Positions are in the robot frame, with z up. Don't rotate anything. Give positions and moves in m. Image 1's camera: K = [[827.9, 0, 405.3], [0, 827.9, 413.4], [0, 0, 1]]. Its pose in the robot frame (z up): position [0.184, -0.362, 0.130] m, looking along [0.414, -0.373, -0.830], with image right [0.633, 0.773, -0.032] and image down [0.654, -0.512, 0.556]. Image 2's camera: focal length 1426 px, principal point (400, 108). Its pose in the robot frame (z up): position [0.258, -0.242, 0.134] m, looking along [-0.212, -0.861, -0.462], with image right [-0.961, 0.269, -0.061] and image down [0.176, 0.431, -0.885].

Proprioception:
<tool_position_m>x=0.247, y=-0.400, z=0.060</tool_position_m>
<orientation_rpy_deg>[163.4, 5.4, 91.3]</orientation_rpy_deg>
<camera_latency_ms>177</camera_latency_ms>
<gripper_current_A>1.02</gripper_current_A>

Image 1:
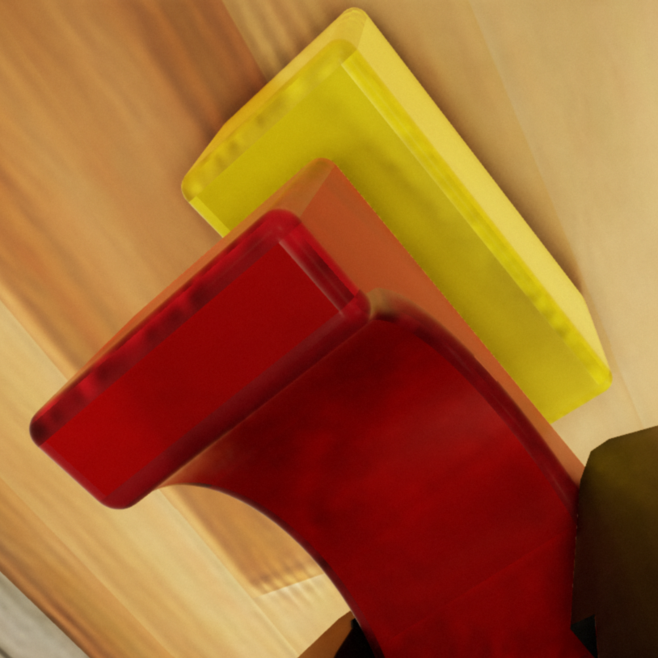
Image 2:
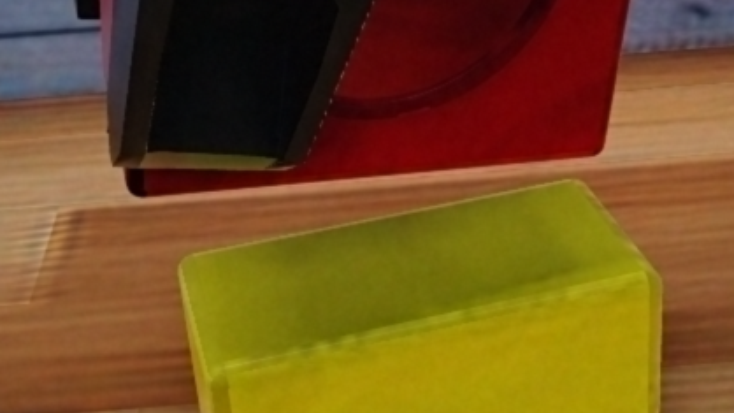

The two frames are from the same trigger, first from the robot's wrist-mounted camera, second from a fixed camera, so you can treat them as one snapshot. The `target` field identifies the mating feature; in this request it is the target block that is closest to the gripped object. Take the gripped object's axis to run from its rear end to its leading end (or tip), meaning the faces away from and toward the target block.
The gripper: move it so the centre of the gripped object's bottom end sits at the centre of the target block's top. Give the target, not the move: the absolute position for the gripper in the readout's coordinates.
x=0.241, y=-0.394, z=0.040
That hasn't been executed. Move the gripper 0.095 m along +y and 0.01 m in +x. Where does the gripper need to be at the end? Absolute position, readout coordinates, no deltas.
x=0.257, y=-0.305, z=0.060
